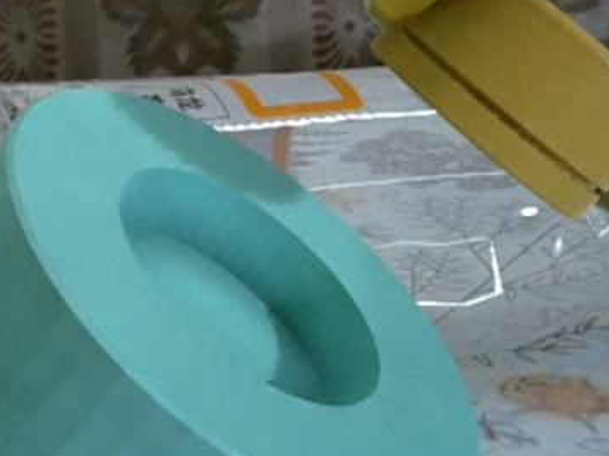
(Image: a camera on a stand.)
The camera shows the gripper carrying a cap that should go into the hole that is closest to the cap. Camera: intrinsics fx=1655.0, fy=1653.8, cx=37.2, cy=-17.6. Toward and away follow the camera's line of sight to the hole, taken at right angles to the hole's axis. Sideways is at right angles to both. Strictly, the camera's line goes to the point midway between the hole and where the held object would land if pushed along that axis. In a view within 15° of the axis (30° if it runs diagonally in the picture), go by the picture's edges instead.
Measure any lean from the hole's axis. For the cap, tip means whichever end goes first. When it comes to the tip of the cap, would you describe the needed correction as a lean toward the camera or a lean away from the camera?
Away
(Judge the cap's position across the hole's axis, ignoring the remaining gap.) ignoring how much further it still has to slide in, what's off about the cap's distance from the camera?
it's too far
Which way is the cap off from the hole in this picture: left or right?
right
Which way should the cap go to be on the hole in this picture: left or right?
left
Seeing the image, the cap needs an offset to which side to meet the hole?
The left
